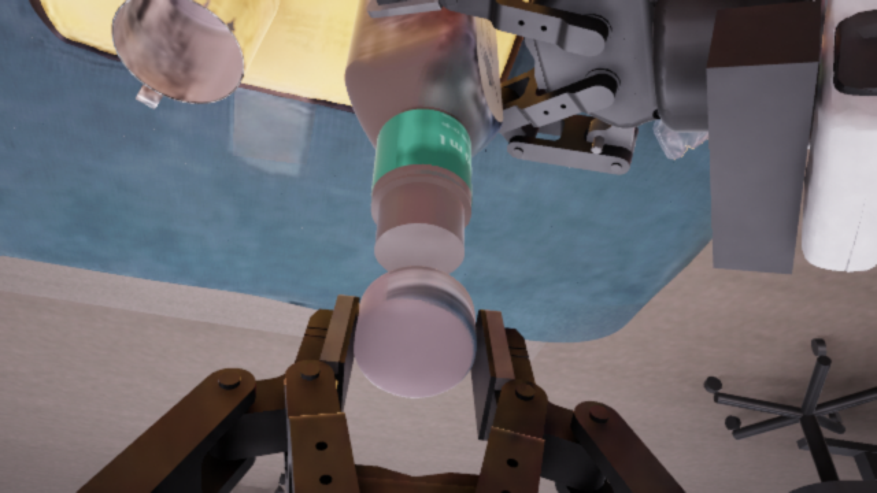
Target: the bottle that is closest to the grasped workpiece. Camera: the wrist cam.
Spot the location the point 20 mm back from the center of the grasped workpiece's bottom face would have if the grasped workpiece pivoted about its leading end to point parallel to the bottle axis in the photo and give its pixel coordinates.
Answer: (413, 369)
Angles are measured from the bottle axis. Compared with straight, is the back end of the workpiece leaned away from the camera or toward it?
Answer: Toward the camera
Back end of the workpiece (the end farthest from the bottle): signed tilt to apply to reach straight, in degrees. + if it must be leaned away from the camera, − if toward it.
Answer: 24°
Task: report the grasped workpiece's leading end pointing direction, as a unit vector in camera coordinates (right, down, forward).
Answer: [0.00, -0.45, 0.89]
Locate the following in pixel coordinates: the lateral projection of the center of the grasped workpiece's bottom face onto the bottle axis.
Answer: (416, 302)
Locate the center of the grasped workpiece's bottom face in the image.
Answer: (416, 316)
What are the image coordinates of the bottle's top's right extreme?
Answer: (465, 256)
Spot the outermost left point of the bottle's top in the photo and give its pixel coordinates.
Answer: (374, 251)
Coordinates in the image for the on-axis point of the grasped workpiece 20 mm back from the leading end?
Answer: (415, 351)
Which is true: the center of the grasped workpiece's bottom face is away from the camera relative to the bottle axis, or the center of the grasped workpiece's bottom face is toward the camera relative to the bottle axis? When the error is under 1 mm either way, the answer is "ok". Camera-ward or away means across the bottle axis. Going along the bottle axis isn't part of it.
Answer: Away
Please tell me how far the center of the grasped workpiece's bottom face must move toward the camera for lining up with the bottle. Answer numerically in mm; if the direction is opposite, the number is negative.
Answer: 8
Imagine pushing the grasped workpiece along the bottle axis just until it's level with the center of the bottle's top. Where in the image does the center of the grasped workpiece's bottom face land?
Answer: (419, 267)
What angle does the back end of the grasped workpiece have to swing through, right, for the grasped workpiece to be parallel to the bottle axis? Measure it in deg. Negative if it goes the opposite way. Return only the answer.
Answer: 0
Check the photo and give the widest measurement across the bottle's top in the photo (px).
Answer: 90 px
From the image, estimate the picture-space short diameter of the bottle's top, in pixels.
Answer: 56 px
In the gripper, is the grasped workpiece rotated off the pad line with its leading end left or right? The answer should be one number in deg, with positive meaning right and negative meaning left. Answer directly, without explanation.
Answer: 0
